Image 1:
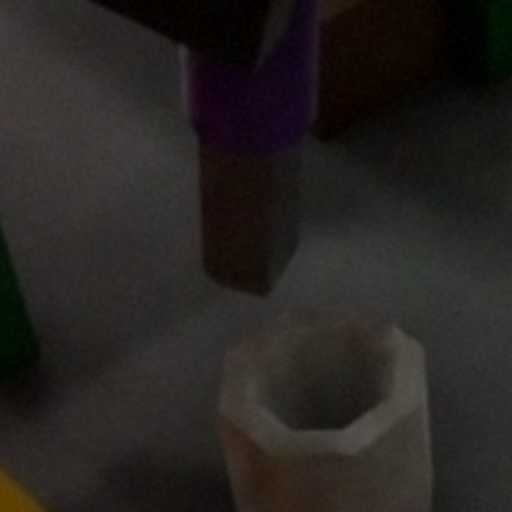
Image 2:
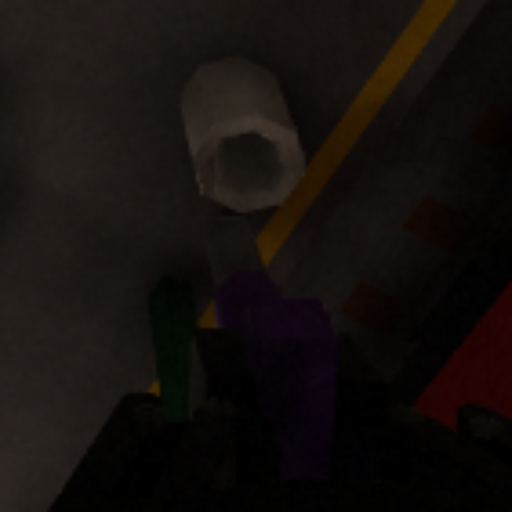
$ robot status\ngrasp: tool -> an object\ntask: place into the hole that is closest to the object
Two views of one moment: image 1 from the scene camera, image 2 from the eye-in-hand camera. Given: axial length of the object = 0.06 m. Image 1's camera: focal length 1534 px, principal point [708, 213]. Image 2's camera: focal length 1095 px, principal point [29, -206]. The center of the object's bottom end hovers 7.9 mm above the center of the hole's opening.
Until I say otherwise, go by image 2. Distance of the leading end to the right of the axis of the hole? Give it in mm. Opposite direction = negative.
-8.3

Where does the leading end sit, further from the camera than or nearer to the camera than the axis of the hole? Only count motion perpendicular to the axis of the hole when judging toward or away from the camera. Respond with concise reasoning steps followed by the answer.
Image 2: leading end at [224, 230], hole at [249, 164]
Image 1: leading end at [252, 275], hole at [322, 377]
Let g be the gap along the axis, d the offset away from image 2's camera, and s the offset to the right in image 2
s ≈ -8.3 mm
In image 2 it looks 10.8 mm out along the axis: 0.58 g + 0.82 d + 0.02 s = 10.8
In image 1 it looks -6.1 mm across the axis (right is positive): -0.98 d - 0.19 s = -6.1
Solving: g = 7.8 mm, d = 7.8 mm
=> Further

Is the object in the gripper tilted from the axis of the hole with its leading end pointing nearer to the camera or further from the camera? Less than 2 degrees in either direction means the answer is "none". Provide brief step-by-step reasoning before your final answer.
If it were straight, the object would be seen about 38° from end-on
It's seen about 31° from end-on
Its rear end leans 38 - 31 = 7° nearer to the camera, so its leading end points further from the camera
=> Further

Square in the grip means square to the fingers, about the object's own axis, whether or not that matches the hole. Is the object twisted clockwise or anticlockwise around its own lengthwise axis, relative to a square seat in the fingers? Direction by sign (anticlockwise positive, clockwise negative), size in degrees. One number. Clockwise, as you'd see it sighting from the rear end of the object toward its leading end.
2
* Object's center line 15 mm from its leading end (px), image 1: [251, 179]
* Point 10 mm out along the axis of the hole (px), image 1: [314, 315]
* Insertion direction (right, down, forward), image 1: [-0.08, 0.74, 0.67]
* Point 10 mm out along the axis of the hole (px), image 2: [258, 194]
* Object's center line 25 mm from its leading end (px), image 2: [248, 305]
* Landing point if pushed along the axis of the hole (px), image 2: [218, 205]
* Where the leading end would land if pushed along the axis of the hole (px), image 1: [260, 324]
